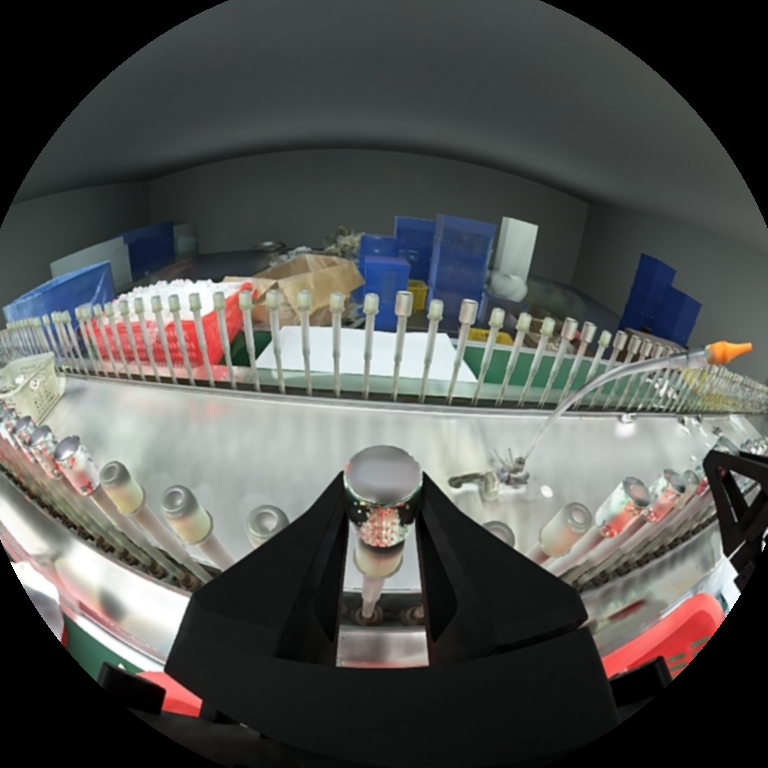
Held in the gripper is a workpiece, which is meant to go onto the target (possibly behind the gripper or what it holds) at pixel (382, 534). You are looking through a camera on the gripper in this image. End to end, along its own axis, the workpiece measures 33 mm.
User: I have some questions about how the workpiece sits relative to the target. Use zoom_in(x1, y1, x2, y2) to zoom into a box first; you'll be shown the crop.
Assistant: zoom_in(320, 450, 450, 580)
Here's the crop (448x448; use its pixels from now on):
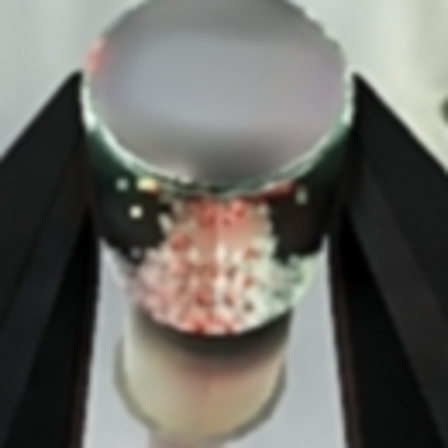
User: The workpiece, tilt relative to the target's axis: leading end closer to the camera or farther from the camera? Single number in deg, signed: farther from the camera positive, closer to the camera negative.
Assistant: +1
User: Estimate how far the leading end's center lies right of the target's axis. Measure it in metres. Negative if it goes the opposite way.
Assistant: -0.0013
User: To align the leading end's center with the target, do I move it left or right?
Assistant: right
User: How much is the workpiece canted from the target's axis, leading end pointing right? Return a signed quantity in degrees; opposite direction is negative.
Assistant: +4
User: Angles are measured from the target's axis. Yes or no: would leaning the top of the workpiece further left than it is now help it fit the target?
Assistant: no
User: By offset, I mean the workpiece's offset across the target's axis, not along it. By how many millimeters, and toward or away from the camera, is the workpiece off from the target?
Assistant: 4.6 mm away from the camera.
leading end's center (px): [213, 236]
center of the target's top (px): [214, 291]
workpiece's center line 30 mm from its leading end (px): [217, 90]
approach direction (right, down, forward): [-0.08, 0.82, 0.57]
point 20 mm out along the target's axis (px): [229, 212]
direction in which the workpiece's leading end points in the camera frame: [-0.02, 0.81, 0.58]
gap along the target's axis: 0.0056 m
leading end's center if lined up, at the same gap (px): [218, 271]
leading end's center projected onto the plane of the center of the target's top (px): [209, 257]
